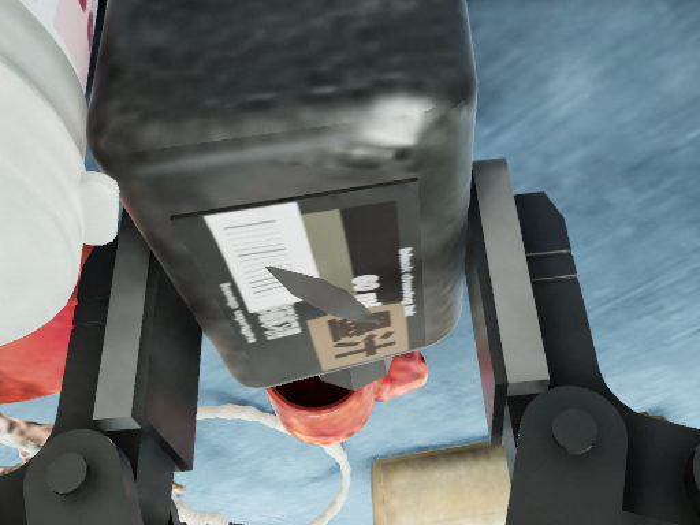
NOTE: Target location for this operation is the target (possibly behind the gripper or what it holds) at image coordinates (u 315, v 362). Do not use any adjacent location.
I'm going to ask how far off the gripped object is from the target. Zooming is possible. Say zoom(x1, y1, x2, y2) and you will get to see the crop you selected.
zoom(190, 140, 500, 450)
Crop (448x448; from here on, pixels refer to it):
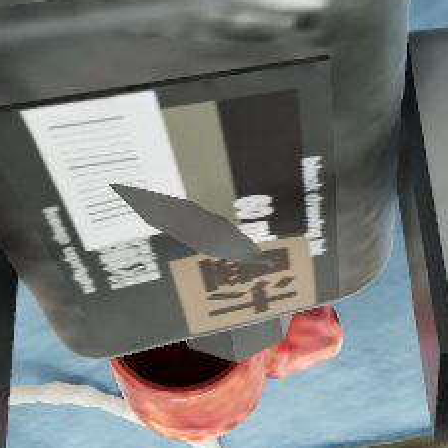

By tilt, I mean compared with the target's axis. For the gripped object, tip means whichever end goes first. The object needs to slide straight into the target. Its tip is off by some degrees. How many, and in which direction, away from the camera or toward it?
3 degrees, away from the camera.

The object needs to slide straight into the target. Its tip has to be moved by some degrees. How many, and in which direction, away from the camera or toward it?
3 degrees, toward the camera.

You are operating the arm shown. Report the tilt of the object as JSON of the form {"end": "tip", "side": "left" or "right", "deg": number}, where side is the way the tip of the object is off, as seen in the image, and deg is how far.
{"end": "tip", "side": "right", "deg": 2}

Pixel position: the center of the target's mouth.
(181, 322)

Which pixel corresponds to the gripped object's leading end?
(234, 300)

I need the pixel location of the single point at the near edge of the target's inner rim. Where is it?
(195, 386)

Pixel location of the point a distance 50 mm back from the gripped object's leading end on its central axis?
(194, 143)

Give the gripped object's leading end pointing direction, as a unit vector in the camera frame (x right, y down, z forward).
[0.10, 0.46, 0.88]

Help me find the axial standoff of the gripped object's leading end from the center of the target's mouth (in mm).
5.0 mm

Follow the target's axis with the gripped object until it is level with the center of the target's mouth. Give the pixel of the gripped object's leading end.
(236, 313)

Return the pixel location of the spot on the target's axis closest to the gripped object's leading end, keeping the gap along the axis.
(177, 309)
